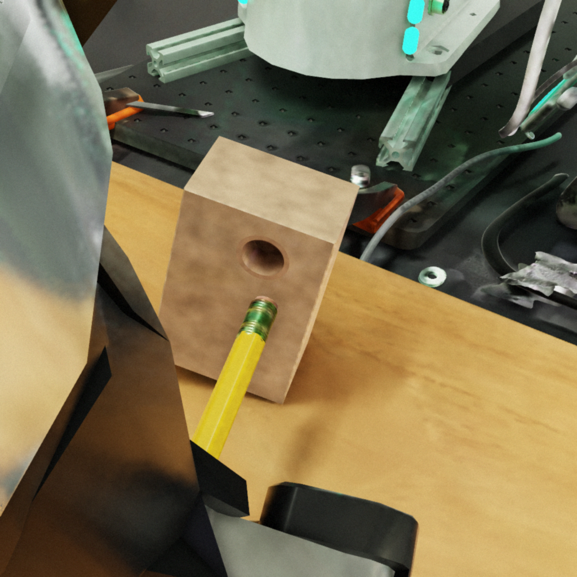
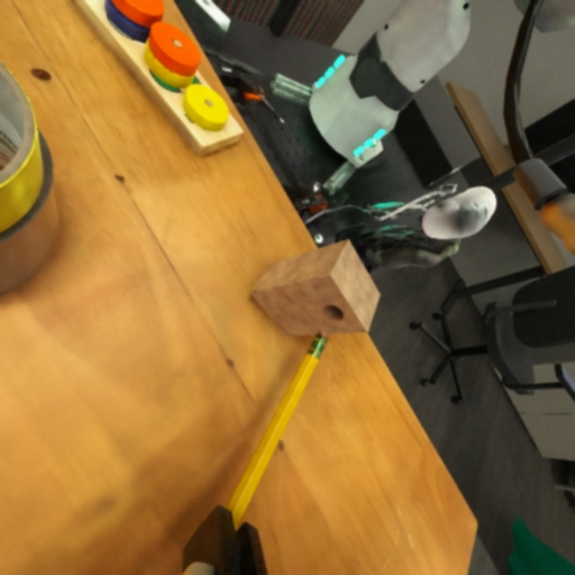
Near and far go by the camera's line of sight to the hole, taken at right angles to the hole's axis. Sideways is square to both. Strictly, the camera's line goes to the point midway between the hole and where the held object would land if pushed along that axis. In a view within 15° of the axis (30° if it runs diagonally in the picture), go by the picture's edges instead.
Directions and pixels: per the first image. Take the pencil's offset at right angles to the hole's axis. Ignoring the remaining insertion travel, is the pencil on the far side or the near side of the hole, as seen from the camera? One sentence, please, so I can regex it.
It is on the far side.
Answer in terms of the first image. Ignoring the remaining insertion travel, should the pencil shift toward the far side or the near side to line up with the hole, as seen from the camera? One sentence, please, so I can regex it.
It should shift toward the near side.
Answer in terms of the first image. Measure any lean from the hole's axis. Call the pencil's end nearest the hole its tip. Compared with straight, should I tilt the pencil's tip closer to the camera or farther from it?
Farther from the camera.
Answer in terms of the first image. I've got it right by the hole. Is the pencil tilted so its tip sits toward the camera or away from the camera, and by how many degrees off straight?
Tip toward the camera, 4.2°
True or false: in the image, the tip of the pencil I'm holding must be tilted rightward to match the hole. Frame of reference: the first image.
True
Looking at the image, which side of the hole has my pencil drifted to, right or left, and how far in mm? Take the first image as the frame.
Right, 7.3 mm
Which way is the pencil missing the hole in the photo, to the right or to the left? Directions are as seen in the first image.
It's missing it to the right.
